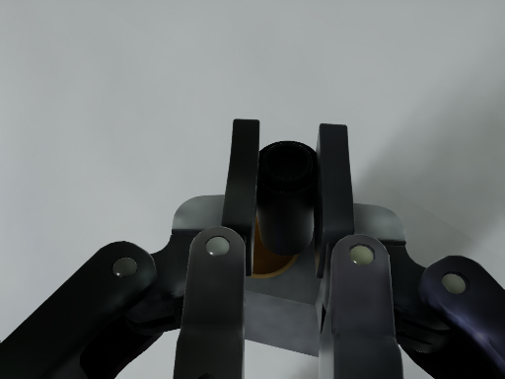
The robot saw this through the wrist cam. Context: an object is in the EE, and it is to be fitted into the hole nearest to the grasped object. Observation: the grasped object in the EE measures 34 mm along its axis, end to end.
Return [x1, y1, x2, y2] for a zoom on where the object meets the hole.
[190, 70, 410, 290]
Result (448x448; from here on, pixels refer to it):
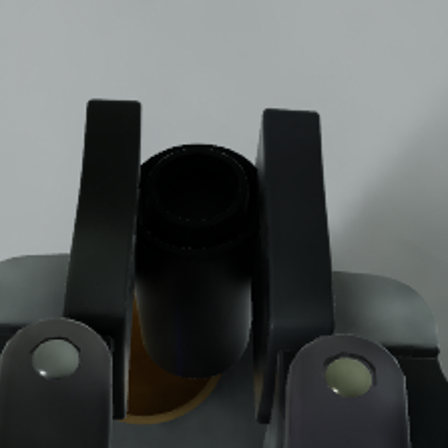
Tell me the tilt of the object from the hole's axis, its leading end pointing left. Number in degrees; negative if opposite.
+7
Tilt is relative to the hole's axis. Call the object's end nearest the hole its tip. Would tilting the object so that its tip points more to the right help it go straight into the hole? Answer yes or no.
yes
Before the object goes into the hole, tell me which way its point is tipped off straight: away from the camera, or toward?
Toward
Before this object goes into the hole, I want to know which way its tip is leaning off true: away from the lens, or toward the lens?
Toward the lens
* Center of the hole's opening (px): [149, 351]
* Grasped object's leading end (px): [195, 334]
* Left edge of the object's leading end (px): [140, 341]
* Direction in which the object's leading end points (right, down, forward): [0.04, 0.64, 0.77]
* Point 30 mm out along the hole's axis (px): [121, 237]
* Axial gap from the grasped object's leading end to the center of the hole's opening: 3.5 mm
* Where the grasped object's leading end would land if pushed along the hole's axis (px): [197, 345]
